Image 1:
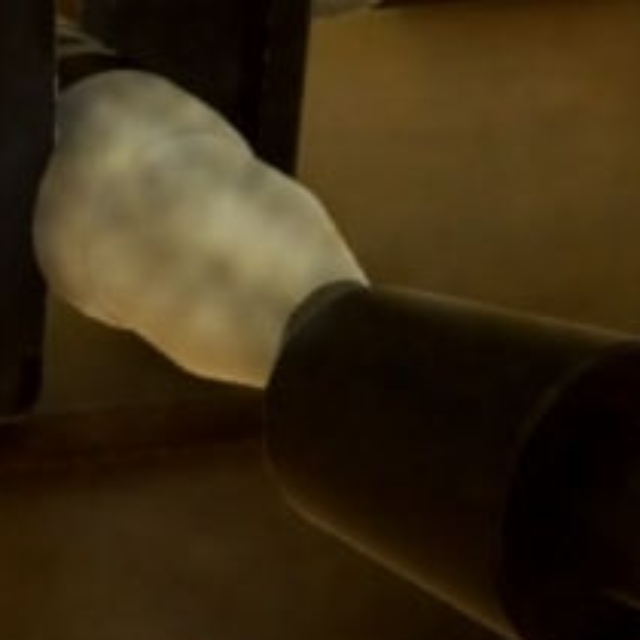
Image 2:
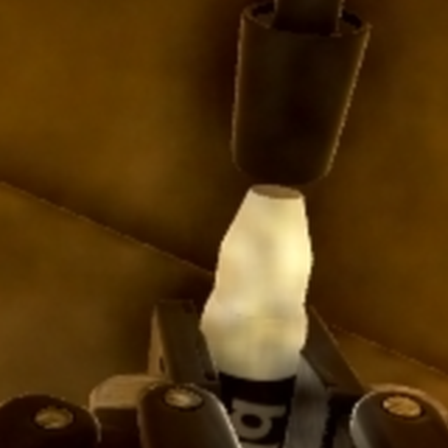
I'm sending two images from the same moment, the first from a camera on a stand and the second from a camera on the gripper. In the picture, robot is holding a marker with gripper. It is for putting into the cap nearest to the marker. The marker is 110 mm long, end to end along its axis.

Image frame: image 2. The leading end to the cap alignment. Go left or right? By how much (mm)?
0.3 mm left
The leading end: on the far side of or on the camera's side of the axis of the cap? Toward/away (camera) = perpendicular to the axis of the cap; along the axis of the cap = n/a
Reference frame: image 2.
camera's side
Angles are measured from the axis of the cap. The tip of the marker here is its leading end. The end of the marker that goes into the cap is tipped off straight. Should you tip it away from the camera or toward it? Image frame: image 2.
toward
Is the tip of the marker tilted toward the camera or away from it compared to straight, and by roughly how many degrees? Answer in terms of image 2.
Away from the camera, 10.9°
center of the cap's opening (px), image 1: (360, 405)
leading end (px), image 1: (331, 338)
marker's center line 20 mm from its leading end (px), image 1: (167, 224)
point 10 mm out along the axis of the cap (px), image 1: (265, 369)
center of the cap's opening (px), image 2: (280, 161)
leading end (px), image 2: (276, 191)
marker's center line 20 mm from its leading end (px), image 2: (256, 309)
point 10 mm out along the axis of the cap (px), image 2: (269, 217)
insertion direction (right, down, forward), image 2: [0.03, -0.84, -0.54]
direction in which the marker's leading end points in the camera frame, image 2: [0.08, -0.93, -0.37]
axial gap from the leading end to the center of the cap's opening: 3.6 mm
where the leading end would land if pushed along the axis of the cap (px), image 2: (280, 171)
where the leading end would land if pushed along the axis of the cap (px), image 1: (367, 351)
